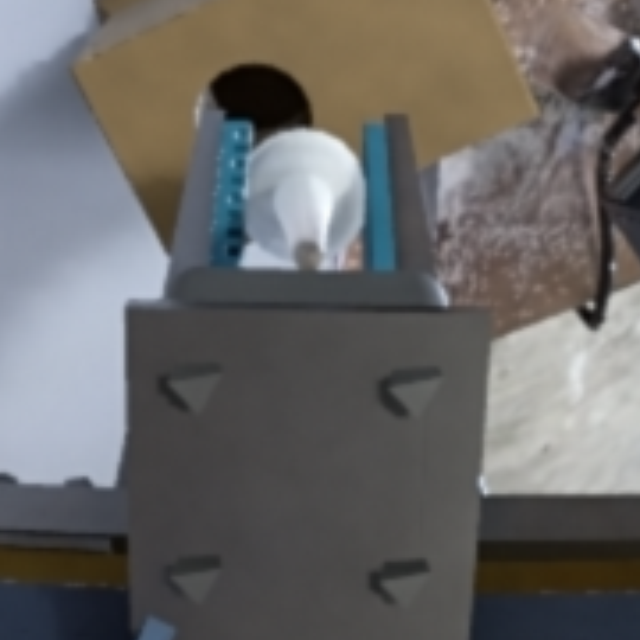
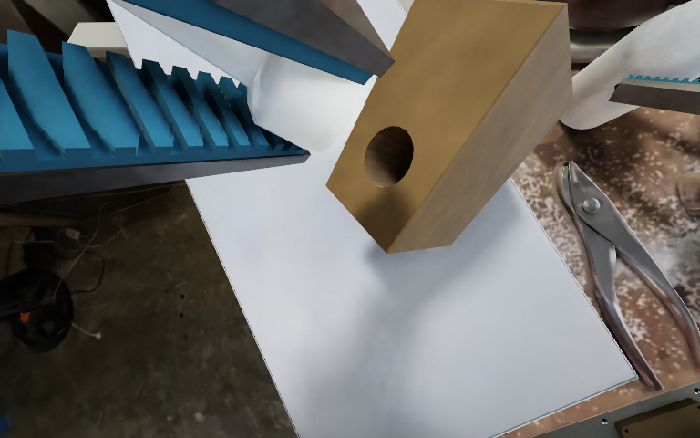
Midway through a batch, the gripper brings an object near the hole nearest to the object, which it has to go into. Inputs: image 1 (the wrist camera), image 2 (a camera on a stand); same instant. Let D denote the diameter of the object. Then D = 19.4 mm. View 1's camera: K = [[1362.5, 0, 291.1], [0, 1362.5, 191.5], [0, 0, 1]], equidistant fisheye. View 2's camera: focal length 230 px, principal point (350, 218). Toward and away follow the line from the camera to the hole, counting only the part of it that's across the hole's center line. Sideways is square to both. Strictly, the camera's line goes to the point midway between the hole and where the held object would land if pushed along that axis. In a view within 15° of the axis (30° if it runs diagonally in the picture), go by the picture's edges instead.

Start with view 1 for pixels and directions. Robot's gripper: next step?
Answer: Swing the object's rear end 12 degrees down in the image, pivoting on its leading end. Shift the object 0.009 m left and 0.003 m up in the image. Then guide it straight in.

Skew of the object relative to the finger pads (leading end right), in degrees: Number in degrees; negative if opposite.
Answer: 0
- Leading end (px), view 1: (301, 191)
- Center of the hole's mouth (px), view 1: (254, 119)
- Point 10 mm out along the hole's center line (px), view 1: (252, 134)
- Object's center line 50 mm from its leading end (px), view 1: (306, 231)
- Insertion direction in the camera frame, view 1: [0.01, -0.30, 0.95]
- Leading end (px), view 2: (330, 110)
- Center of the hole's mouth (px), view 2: (386, 157)
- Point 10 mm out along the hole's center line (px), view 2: (367, 150)
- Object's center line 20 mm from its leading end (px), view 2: (232, 47)
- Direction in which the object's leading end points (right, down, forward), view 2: [0.74, 0.22, 0.63]
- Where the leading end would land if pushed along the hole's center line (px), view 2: (410, 148)
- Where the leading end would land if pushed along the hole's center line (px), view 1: (303, 136)

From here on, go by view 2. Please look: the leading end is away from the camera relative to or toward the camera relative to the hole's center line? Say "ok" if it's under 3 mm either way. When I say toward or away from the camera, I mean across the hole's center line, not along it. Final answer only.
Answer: Toward

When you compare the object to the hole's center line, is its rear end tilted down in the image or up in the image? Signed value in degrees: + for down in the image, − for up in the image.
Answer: -7

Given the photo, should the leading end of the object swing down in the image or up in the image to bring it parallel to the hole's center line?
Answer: Up
